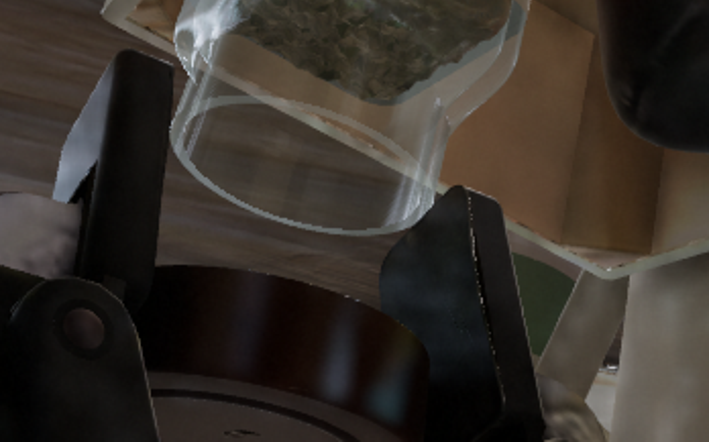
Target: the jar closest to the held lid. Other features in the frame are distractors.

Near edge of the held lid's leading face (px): [272, 272]
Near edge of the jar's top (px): [318, 106]
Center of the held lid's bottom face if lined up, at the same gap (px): [245, 350]
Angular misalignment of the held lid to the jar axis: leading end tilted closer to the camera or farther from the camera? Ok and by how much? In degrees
Farther, 2°
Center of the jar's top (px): [299, 171]
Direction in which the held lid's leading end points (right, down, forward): [0.17, -0.85, 0.50]
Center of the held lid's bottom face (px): [252, 338]
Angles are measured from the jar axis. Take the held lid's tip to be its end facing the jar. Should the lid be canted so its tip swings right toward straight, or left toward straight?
Right
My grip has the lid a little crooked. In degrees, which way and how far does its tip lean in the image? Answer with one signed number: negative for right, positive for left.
6°
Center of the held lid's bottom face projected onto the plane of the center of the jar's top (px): [307, 154]
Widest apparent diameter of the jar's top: 272 px
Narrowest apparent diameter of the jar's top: 122 px
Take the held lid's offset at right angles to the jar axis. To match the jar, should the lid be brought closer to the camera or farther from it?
Farther
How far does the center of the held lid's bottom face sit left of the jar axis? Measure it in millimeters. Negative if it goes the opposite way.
-0.4
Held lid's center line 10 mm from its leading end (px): [239, 416]
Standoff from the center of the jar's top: 27.2 mm
